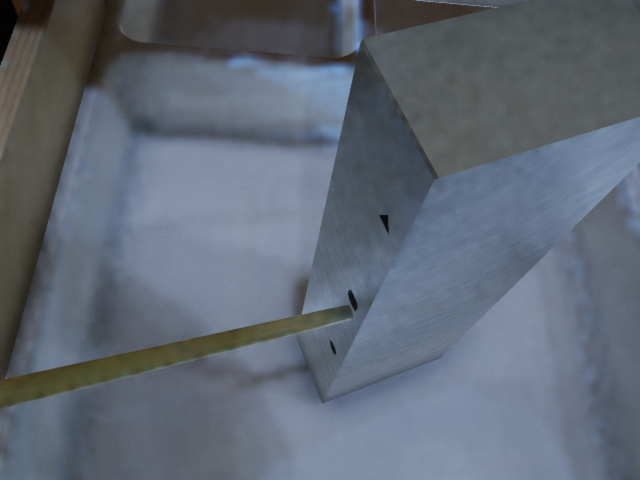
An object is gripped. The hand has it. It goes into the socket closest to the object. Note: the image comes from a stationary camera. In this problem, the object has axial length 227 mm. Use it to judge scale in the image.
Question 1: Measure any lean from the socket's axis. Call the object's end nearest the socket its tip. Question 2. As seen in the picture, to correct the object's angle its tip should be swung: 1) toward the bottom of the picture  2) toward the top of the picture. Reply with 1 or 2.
2
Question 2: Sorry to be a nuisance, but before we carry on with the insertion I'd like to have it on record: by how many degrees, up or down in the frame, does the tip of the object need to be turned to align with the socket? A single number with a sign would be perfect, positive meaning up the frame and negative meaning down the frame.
+6°
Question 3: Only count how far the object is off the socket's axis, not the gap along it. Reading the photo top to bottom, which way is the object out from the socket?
Toward the bottom
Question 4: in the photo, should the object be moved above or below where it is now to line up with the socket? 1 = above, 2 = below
1
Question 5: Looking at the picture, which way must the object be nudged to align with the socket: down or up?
Up
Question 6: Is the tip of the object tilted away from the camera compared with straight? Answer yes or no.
yes
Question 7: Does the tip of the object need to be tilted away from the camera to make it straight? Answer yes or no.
no
